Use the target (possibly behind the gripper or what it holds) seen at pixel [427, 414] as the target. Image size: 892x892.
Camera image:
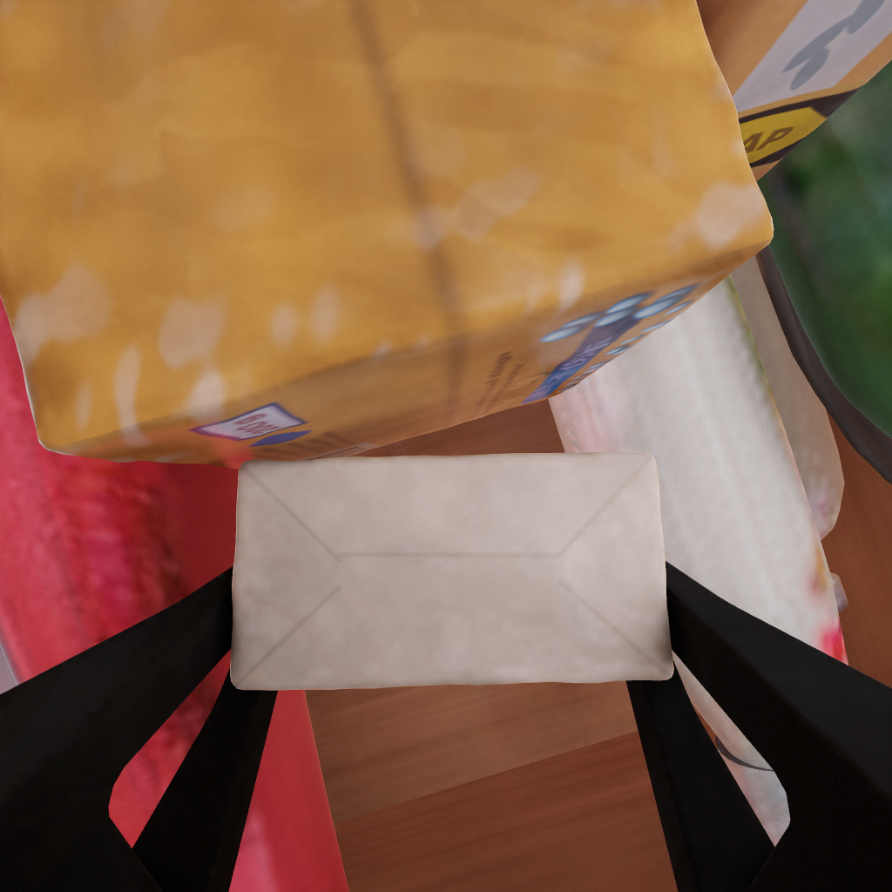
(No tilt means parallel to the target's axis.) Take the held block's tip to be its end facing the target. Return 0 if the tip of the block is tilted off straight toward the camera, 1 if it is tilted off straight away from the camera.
1
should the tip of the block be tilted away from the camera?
no
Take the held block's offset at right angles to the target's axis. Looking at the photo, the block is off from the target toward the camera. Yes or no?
No
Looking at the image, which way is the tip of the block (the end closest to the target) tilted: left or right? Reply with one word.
right
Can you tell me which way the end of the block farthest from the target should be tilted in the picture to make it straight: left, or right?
Right
